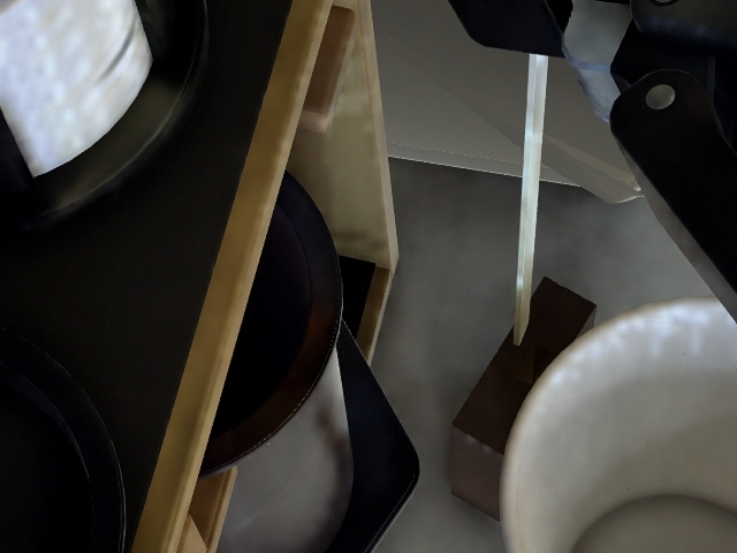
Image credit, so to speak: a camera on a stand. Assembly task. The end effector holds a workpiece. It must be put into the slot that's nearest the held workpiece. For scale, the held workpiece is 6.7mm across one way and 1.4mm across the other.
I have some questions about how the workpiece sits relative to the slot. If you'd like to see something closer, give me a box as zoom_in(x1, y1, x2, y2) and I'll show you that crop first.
zoom_in(460, 300, 600, 440)
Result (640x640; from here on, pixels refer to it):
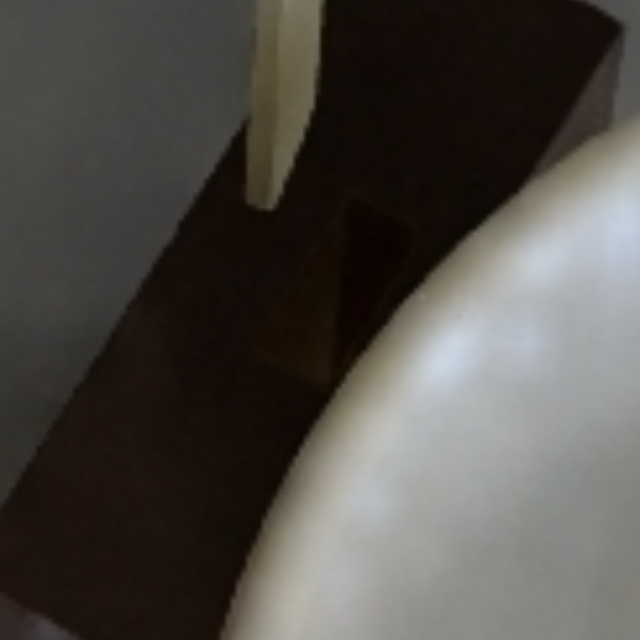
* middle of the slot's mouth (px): x=338, y=290
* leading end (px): x=279, y=159
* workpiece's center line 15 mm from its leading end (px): x=286, y=58
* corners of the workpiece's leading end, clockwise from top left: x=288, y=97, x=315, y=107, x=270, y=221, x=243, y=211
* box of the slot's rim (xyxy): [254, 193, 421, 387]
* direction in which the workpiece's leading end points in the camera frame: [0.04, 0.35, 0.93]
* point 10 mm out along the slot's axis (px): x=344, y=226
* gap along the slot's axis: 9 mm
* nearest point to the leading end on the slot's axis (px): x=343, y=235
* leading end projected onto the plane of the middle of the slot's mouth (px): x=275, y=215

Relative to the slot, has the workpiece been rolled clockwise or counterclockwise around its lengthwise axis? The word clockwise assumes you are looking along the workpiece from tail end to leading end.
counterclockwise

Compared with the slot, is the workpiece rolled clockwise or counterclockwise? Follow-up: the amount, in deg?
counterclockwise, 10°

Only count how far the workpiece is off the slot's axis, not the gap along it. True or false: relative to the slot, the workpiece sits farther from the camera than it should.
True

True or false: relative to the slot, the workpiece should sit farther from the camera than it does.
False
